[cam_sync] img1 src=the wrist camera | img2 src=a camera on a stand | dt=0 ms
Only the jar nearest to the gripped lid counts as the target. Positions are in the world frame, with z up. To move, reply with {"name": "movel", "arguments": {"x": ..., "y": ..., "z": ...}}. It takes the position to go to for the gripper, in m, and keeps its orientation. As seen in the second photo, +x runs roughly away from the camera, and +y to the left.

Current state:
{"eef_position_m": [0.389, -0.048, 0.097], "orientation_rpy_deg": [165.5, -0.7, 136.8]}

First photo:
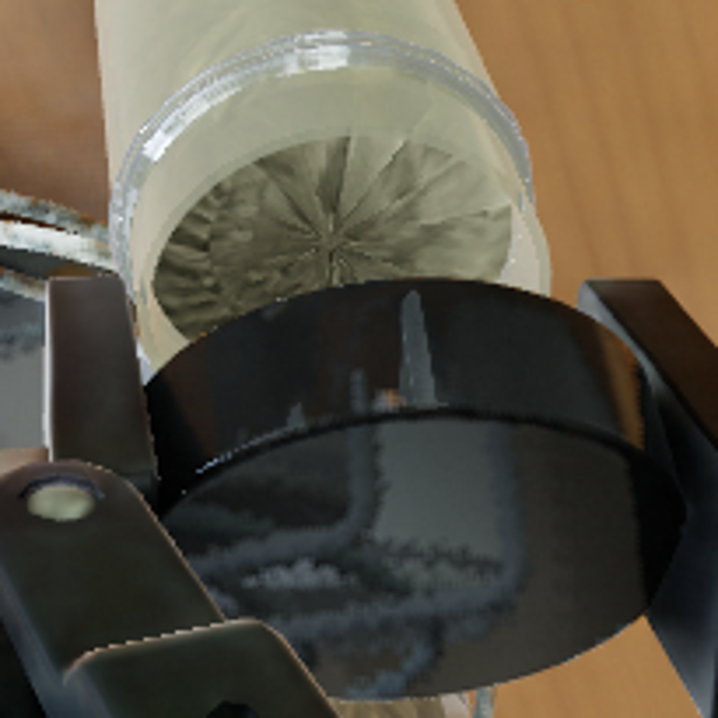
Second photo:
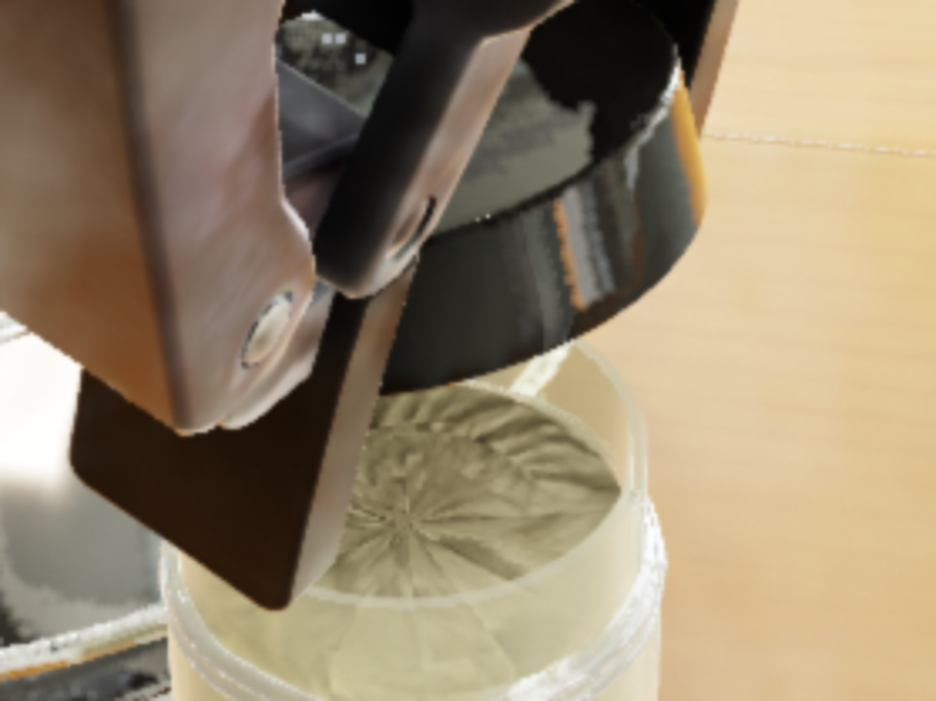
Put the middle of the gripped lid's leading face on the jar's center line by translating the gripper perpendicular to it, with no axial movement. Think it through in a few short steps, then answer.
Now at [0.389, -0.048, 0.097]
Move by [0.001, 0.002, 0.000]
x: 0.389 + 0.001 = 0.390
y: -0.048 + 0.002 = -0.046
z: 0.097 + 0.000 = 0.097
Answer: {"name": "movel", "arguments": {"x": 0.390, "y": -0.046, "z": 0.097}}
